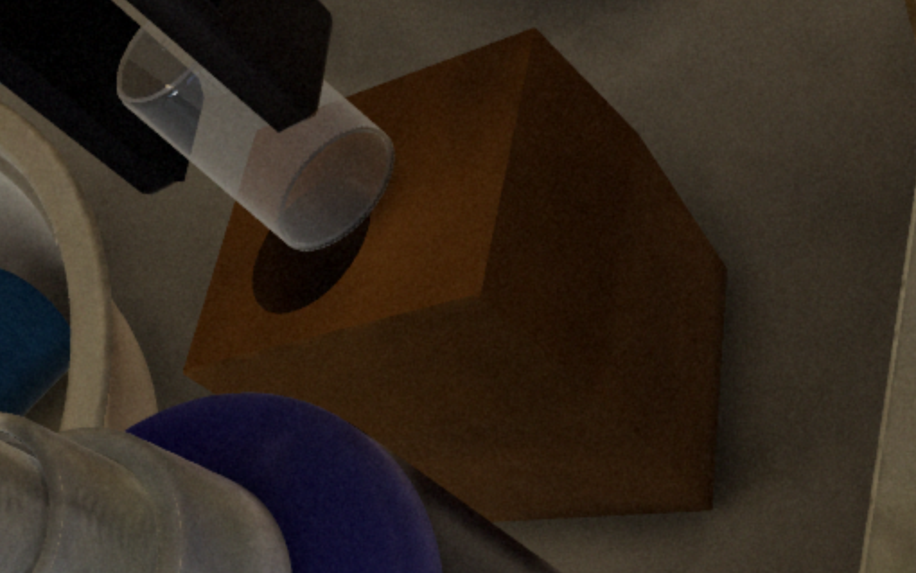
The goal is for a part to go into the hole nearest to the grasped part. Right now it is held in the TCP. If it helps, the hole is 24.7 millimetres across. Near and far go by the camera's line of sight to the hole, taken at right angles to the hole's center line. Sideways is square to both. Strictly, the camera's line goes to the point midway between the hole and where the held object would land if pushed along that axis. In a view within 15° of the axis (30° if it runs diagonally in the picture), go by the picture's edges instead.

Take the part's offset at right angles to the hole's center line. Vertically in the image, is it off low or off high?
High
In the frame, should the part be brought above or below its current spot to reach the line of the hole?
Below
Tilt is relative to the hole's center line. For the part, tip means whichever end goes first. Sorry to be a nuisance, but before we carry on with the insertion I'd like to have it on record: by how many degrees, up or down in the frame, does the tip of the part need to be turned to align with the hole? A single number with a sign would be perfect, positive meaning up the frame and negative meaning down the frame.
+2°
